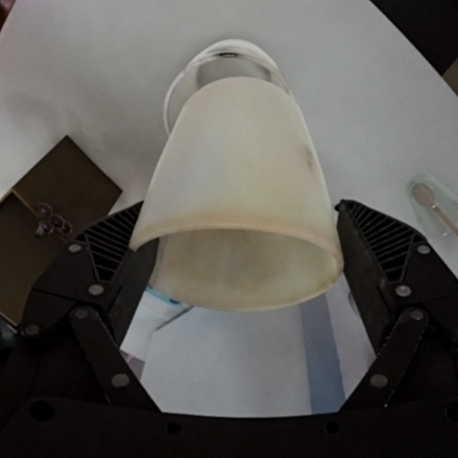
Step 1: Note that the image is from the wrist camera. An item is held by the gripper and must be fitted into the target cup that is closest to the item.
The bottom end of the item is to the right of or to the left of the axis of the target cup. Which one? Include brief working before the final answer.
Leading end at [241, 124], target cup at [230, 120]
Gap along the axis ≈ 14.9 mm
Pushed straight in, it lands at [241, 114]
Its miss has a component of 11.3 px to the right
Scale that way ≈ 1.68 px/mm
Offset = 11.3 / 1.68 = 6.7 mm
So: right
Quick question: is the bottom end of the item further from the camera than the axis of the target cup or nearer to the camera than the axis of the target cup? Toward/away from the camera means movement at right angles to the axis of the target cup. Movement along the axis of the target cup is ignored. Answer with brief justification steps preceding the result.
Leading end at [241, 124], target cup at [230, 120]
Gap along the axis ≈ 14.9 mm
Pushed straight in, it lands at [241, 114]
Its miss has a component of 6.3 px nearer to the camera
Scale that way ≈ 1.55 px/mm
Offset = 6.3 / 1.55 = 4.1 mm
So: nearer
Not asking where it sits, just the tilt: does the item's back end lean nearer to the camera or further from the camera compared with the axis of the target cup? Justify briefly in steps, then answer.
Leading end at [241, 124]
50 mm back along its center line: [238, 197]
If it were straight, that would be at [240, 172]
The difference has a component of 28.0 px further from the camera
At about 1.89 px/mm, that's 28.0 / 1.89 = 14.8 mm
Its back end leans asin(14.8 / 50) = 17° that way, so its leading end points nearer to the camera
So: further
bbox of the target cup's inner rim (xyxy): [167, 58, 293, 174]
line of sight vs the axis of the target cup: 23°
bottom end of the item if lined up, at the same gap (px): [228, 130]
